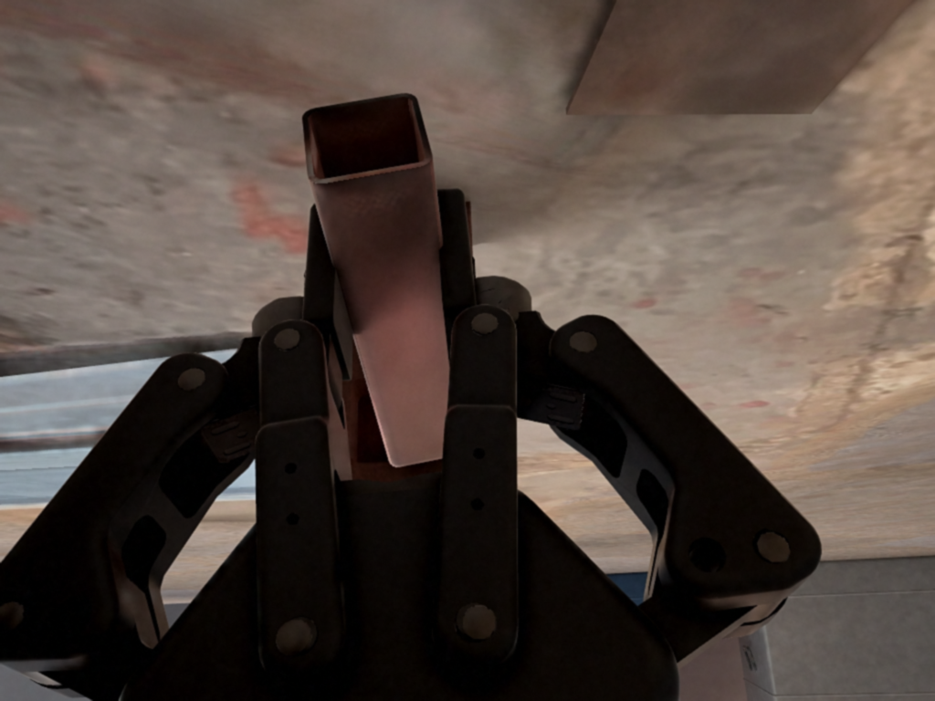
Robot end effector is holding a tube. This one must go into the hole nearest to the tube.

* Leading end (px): [423, 426]
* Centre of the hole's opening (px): [392, 418]
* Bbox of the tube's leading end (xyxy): [380, 387, 469, 469]
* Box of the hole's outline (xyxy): [349, 375, 436, 463]
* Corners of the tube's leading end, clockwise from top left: [380, 401], [454, 387], [469, 453], [390, 469]
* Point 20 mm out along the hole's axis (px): [387, 400]
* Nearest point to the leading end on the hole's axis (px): [391, 414]
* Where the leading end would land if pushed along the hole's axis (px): [423, 430]

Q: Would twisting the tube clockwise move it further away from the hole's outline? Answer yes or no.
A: No

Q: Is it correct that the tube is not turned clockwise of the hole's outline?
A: Yes

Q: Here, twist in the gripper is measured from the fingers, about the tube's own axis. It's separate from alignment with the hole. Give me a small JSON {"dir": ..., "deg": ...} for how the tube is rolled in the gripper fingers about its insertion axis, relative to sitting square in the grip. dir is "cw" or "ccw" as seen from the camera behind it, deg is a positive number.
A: {"dir": "ccw", "deg": 6.9}

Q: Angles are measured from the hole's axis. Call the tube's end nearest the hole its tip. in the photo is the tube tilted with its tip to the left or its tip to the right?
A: right

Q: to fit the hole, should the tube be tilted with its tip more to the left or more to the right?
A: left

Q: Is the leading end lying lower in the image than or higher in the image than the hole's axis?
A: Lower

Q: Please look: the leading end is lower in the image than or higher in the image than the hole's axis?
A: Lower

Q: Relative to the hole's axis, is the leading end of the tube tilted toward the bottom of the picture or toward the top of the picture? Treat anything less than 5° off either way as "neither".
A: Down
